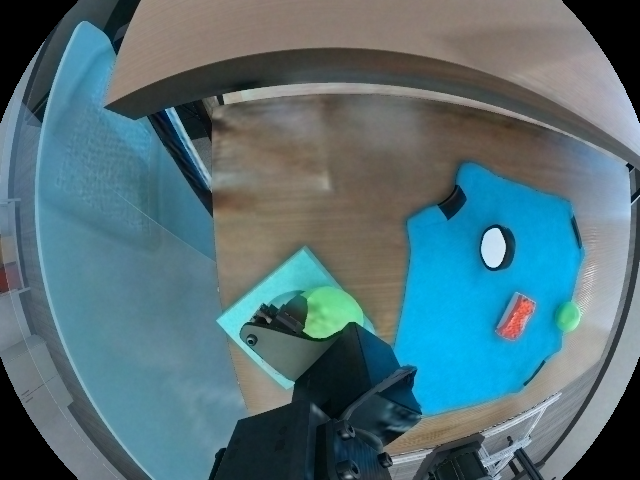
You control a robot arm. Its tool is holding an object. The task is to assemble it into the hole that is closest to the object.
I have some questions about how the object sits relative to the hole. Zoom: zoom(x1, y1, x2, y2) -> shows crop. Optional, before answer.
zoom(220, 190, 440, 410)
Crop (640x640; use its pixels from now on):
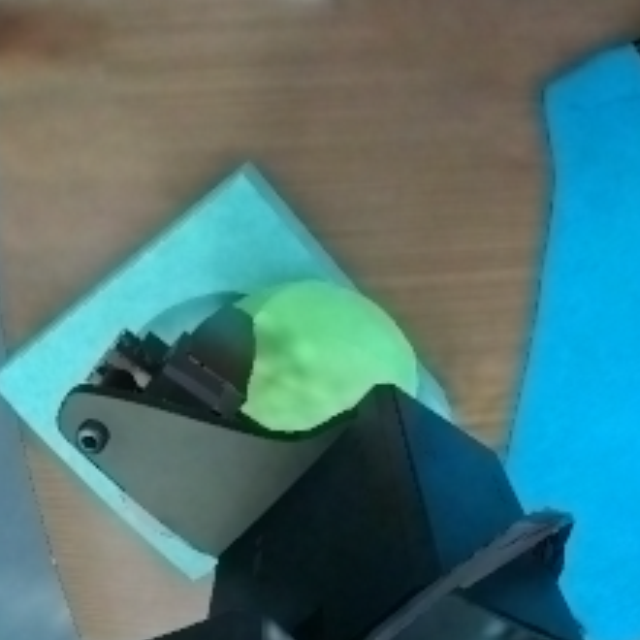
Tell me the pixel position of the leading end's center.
(302, 386)
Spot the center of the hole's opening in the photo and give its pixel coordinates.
(229, 400)
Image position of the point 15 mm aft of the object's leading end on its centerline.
(302, 411)
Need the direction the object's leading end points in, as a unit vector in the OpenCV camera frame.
[0.02, -0.10, 0.99]
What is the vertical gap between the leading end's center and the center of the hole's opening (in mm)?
3
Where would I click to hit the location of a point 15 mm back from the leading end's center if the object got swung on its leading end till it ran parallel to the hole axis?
(301, 412)
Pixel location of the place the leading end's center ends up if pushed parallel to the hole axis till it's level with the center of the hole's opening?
(302, 382)
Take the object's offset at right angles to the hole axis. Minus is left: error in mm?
20 mm
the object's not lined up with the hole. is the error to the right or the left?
to the right
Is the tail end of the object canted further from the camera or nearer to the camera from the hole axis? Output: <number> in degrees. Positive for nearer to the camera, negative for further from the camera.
+1.4
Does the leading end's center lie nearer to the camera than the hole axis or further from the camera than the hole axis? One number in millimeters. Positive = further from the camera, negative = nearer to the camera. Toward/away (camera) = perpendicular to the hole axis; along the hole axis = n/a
-9
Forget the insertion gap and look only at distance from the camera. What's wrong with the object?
Too close to the camera.
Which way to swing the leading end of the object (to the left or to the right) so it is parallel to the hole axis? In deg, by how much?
0.4° right
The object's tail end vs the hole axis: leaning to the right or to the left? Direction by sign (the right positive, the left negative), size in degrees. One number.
+0.4
